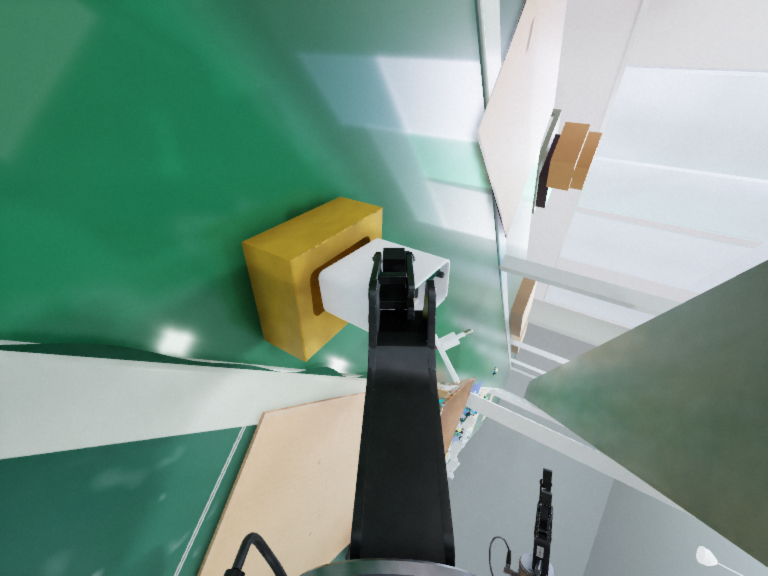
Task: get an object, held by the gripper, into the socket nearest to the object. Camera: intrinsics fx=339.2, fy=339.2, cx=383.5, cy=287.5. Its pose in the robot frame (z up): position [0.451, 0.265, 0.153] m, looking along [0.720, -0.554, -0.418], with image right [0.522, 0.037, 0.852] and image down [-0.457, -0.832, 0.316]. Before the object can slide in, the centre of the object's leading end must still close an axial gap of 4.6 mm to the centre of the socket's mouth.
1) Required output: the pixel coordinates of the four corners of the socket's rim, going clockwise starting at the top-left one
x=308, y=273, x=370, y=233, x=369, y=274, x=314, y=319

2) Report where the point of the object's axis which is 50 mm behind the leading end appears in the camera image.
x=416, y=297

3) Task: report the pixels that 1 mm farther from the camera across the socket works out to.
0.8

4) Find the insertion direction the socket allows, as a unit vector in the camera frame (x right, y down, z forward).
[-0.85, -0.32, 0.42]

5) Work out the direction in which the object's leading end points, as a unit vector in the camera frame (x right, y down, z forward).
[-0.79, -0.31, 0.52]

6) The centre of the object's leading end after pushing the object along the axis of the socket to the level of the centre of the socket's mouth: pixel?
x=346, y=270

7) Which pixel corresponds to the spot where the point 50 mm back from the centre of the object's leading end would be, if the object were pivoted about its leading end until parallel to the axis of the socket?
x=420, y=297

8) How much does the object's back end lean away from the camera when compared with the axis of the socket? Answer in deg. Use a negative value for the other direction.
-7

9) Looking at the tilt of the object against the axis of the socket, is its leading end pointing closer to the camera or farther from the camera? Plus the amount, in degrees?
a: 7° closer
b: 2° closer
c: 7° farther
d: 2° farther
c

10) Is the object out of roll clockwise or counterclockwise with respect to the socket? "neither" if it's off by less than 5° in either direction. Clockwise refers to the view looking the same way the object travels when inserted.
neither

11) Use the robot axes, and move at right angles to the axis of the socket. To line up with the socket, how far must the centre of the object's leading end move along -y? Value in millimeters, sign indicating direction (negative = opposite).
1.1

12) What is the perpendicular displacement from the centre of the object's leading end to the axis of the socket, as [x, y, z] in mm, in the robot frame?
[-3.5, -1.1, 0.0]

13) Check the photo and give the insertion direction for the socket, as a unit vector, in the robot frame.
[0.00, 0.00, -1.00]

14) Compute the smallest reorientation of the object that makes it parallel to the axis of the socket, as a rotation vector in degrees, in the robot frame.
[3, 6, 0]
